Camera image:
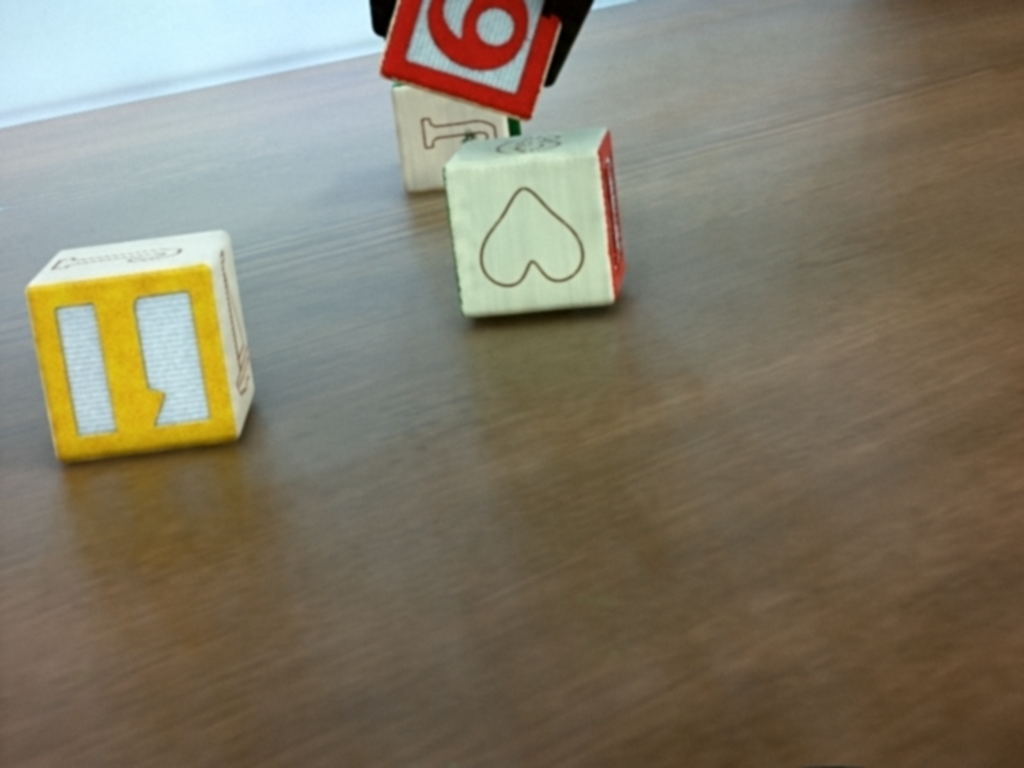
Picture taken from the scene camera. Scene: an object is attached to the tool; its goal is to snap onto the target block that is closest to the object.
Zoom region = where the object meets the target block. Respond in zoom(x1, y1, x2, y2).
zoom(230, 0, 760, 530)
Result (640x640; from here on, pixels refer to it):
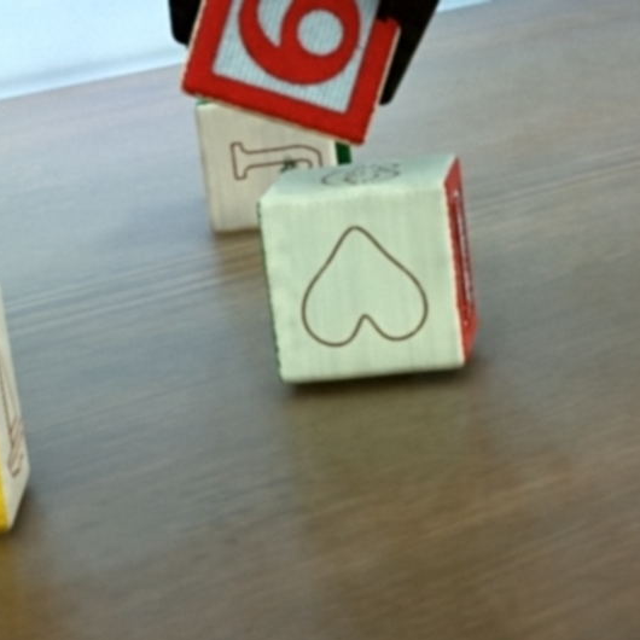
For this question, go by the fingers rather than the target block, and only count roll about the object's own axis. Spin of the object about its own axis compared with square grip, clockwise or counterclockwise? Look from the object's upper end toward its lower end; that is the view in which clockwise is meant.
Counterclockwise
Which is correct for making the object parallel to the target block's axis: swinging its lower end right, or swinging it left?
Right
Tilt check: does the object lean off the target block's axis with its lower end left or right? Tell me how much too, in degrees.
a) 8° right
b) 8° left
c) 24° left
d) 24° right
c
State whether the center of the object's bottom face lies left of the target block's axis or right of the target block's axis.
Left
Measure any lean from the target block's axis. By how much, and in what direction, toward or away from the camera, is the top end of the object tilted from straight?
7° away from the camera
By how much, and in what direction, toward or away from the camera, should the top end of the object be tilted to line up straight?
7° toward the camera
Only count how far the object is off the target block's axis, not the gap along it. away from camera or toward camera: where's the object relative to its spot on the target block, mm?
toward camera, 2 mm
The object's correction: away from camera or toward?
Away from the camera.
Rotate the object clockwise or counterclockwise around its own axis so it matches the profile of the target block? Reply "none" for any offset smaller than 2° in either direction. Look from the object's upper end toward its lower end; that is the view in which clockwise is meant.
Clockwise
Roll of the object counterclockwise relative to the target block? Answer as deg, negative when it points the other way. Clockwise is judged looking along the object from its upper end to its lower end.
10
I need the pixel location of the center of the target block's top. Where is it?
(359, 174)
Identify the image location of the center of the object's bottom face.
(267, 120)
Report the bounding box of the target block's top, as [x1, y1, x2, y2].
[254, 151, 458, 199]
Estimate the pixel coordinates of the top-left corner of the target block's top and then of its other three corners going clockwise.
(280, 170), (458, 151), (446, 179), (254, 199)
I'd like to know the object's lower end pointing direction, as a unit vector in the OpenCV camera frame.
[-0.29, 0.95, 0.12]
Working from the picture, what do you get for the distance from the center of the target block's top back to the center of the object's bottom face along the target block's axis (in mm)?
11
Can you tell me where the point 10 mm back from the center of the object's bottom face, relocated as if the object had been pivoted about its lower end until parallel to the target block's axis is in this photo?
(258, 57)
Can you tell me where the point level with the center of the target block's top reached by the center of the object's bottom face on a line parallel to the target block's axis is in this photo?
(275, 186)
